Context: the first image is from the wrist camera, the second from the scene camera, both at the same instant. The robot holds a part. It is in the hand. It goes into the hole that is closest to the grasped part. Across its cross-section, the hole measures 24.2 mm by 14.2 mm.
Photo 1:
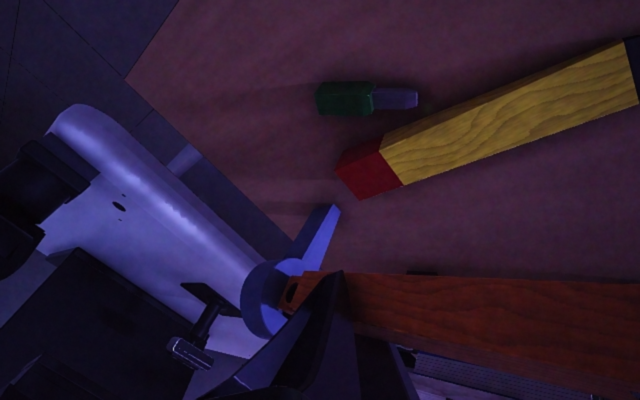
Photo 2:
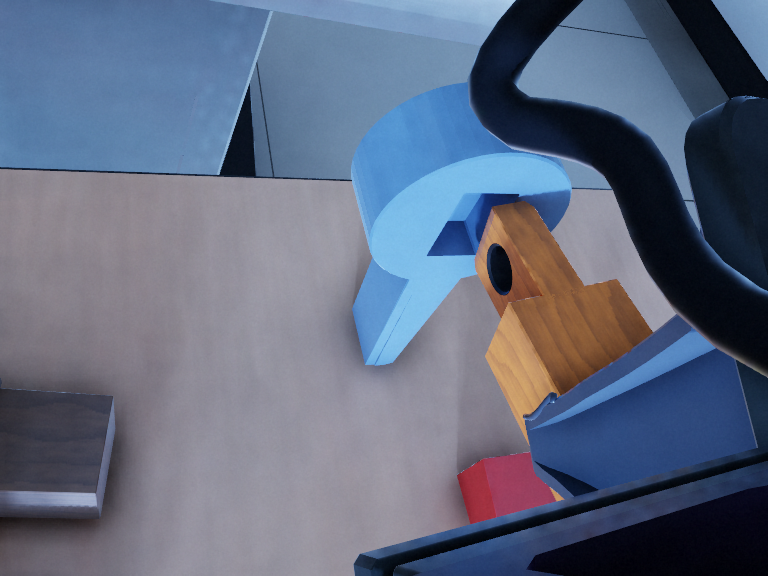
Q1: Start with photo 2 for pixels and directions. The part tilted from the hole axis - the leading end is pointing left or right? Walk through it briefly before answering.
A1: Leading end at (498, 230)
30 mm back along its center line: (557, 332)
If it were straight, that would be at (541, 343)
The difference has a component of 18.8 px right
At about 4.79 px/mm, that's 18.8 / 4.79 = 3.9 mm
Its back end leans asin(3.9 / 30) = 7° that way, so its leading end points left
Final answer: Left

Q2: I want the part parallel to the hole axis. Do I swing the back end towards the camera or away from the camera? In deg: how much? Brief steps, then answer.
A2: If it were straight, the part would be seen about 60° from end-on
It's seen about 56° from end-on
Its back end leans 60 - 56 = 4° towards the camera, so its leading end points away from the camera
Final answer: Away, 4°

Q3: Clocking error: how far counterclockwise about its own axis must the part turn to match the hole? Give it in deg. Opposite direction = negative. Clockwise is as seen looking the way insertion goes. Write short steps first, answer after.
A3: Across its leading end, its midline runs from (480, 233) to (515, 227)
Matched to the hole, that would run from (481, 231) to (514, 229)
So it's rolled about 9° counterclockwise
Final answer: -9

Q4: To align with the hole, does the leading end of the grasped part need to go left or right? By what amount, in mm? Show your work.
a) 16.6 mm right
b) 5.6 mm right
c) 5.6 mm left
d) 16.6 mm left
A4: Leading end at (498, 230), hole at (471, 226)
Gap along the axis ≈ 1.9 mm
Pushed straight in, it lands at (496, 224)
Its miss has a component of 24.0 px right
Scale that way ≈ 4.29 px/mm
Offset = 24.0 / 4.29 = 5.6 mm
Final answer: c

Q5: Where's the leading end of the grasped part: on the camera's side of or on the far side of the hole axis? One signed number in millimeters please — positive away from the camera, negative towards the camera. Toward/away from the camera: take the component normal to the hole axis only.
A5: 3.1

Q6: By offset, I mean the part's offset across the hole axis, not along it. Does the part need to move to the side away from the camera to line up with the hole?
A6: No
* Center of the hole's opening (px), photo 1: (294, 299)
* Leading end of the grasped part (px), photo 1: (289, 294)
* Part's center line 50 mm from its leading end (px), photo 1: (344, 303)
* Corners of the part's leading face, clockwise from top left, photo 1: (289, 276), (301, 282), (288, 313), (276, 307)
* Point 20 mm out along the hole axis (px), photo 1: (317, 299)
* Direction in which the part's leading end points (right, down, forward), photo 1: [-0.59, 0.15, 0.79]
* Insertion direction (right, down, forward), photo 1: [-0.69, 0.20, 0.69]
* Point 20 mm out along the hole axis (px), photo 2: (497, 299)
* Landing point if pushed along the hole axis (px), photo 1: (287, 294)
